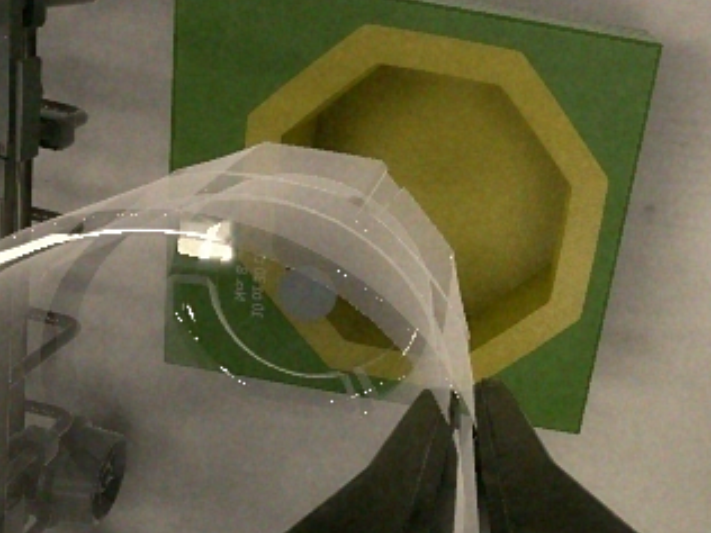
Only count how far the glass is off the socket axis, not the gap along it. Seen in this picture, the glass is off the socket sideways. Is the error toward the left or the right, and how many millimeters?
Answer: Toward the left, 22.1 mm
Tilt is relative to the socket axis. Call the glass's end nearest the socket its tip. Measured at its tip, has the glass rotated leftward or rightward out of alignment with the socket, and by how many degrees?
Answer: Leftward, 4°
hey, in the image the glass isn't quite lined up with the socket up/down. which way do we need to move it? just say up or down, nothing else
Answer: up
